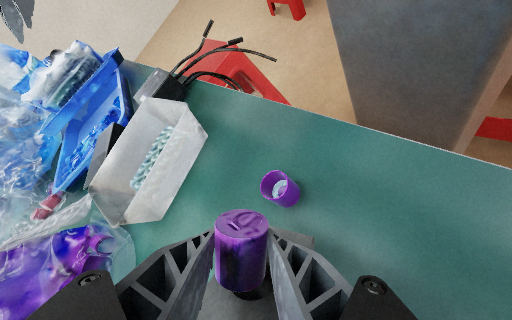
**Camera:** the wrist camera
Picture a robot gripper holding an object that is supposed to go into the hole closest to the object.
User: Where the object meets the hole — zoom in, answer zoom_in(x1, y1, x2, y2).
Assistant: zoom_in(170, 200, 290, 320)
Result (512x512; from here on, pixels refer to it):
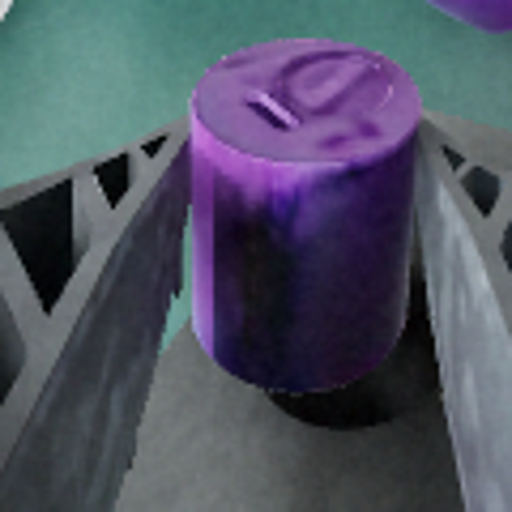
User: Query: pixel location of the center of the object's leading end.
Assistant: (300, 301)
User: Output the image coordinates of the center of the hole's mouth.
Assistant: (355, 313)
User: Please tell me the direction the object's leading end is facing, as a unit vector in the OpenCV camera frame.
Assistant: [-0.05, 0.97, 0.25]
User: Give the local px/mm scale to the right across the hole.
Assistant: 7.8
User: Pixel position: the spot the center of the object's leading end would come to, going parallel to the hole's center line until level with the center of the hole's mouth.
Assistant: (305, 321)
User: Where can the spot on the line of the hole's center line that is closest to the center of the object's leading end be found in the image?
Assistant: (351, 292)
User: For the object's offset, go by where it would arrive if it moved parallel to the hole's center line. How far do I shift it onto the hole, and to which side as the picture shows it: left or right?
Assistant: 6.6 mm to the right
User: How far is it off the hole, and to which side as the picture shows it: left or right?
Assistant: 6.6 mm to the left
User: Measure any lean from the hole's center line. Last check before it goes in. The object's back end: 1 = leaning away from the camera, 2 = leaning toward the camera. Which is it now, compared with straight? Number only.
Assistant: 1
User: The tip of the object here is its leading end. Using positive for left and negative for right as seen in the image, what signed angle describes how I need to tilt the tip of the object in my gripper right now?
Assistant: -12.7°
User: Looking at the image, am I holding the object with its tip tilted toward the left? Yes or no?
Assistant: Yes
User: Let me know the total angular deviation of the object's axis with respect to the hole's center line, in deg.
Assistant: 14.5°
